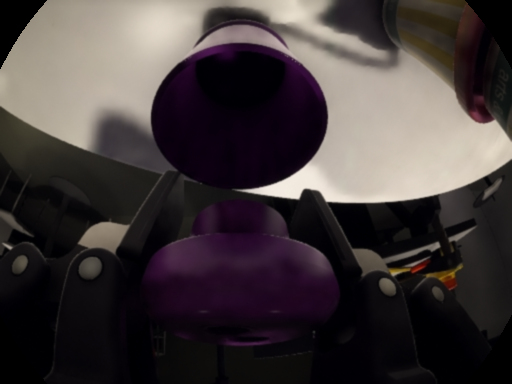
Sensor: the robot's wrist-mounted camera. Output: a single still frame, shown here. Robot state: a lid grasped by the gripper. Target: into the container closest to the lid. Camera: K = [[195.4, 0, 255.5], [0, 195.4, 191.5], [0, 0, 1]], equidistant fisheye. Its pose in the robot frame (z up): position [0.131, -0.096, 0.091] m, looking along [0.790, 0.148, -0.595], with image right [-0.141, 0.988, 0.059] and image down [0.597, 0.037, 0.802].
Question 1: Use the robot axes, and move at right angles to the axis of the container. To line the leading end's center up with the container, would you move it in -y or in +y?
-y
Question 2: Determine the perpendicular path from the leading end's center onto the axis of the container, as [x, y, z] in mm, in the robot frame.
[-27.1, -2.0, 0.0]
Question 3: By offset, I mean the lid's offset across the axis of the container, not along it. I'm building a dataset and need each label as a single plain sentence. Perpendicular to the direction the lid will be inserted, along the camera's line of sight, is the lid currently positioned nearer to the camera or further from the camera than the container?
It is positioned further from the camera.
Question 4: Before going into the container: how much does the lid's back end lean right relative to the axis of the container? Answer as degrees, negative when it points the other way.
-1
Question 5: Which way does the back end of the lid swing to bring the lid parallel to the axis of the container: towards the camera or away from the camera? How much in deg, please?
away, 15 degrees
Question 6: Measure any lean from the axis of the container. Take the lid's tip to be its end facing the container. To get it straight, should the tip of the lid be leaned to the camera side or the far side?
Lean it 15° to the camera side.
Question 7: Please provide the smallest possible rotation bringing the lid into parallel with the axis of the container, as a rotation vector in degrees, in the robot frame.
[-2, 15, 0]
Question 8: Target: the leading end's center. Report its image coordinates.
(239, 235)
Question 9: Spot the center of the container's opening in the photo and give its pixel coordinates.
(239, 134)
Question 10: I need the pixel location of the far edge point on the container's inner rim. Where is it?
(239, 187)
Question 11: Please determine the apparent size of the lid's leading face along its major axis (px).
95 px
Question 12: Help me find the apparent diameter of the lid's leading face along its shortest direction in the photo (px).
61 px
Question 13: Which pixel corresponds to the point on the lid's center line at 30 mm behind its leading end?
(240, 336)
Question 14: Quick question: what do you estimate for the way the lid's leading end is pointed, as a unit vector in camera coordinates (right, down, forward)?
[-0.05, -0.61, 0.79]
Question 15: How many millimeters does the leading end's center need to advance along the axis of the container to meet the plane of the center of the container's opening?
13 mm
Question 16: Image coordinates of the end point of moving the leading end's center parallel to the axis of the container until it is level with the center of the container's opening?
(239, 200)
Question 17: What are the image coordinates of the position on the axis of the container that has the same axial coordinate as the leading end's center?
(239, 176)
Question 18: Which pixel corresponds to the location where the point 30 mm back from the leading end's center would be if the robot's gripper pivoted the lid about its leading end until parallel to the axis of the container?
(243, 337)
